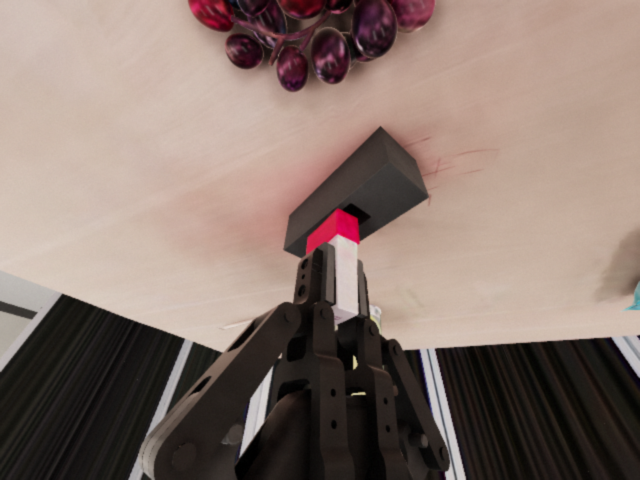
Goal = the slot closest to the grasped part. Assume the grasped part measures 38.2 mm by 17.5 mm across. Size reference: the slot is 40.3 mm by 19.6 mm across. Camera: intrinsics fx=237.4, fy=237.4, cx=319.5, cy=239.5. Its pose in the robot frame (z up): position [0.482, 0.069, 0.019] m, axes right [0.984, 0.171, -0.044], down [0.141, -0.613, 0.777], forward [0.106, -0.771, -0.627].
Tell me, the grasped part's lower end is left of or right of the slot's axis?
left
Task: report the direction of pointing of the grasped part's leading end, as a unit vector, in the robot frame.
[0.00, 0.02, -1.00]
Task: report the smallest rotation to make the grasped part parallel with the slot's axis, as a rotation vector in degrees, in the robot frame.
[-1, 0, 0]
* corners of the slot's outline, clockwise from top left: [312, 233], [351, 202], [371, 216], [332, 244]
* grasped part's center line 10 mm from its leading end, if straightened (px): [331, 239]
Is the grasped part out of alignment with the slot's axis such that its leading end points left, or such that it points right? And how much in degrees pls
0 degrees
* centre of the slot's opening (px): [340, 225]
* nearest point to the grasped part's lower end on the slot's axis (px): [340, 228]
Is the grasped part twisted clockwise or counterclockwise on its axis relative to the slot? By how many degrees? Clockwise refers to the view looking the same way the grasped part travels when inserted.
counterclockwise, 6 degrees
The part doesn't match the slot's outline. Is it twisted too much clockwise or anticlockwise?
anticlockwise
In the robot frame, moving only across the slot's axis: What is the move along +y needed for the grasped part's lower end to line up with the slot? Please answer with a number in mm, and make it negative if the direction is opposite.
1.4
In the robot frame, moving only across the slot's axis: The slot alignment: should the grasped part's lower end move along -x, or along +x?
+x
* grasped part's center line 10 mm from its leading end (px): [331, 239]
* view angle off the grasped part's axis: 49 degrees
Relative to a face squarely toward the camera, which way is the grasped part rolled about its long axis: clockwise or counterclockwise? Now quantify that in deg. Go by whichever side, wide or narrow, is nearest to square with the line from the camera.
clockwise, 35 degrees
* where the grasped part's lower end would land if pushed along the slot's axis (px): [331, 225]
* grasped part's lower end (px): [331, 228]
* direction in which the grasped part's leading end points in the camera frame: [0.05, -0.79, 0.61]
